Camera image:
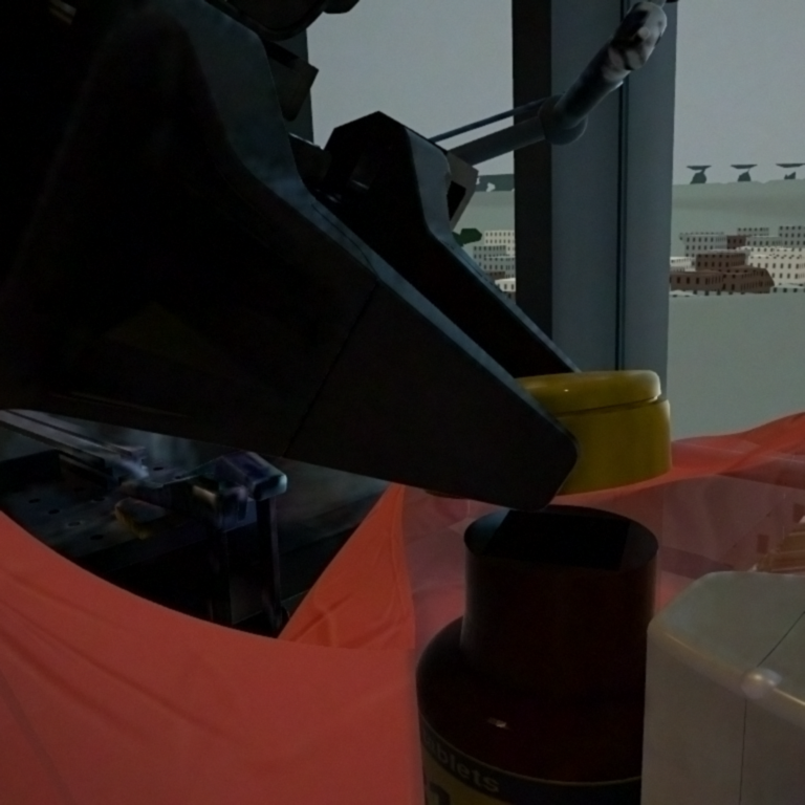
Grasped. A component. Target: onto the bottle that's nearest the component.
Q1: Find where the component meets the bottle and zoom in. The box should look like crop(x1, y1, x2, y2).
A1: crop(280, 290, 730, 740)
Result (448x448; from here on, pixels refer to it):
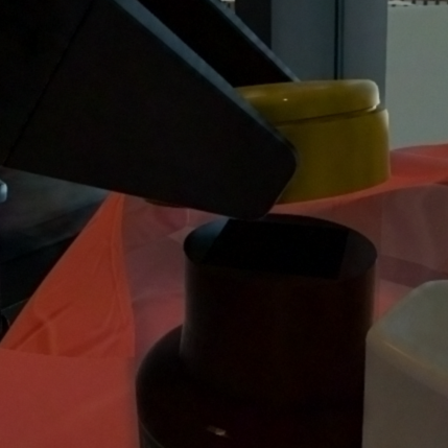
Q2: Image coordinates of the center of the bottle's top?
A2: (278, 245)
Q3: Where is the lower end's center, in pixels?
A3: (262, 183)
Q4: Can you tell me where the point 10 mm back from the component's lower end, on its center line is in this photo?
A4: (256, 122)
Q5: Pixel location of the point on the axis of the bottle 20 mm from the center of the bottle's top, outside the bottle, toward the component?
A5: (279, 127)
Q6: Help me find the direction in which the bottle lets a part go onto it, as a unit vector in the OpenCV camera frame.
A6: [0.03, 0.98, 0.21]
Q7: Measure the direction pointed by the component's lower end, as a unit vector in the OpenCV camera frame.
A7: [0.12, 0.99, 0.04]
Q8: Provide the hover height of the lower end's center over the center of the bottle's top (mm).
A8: 11 mm
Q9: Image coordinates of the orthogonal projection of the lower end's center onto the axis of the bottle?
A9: (278, 184)
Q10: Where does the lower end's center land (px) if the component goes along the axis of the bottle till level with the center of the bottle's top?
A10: (262, 244)
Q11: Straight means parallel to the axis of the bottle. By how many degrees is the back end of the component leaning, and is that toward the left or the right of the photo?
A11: 7°, toward the left.
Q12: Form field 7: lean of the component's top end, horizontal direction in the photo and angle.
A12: Left, 7°
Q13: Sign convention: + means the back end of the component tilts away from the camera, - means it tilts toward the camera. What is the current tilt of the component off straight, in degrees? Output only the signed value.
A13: +9
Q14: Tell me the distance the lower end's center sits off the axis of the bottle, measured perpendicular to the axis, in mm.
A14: 3 mm
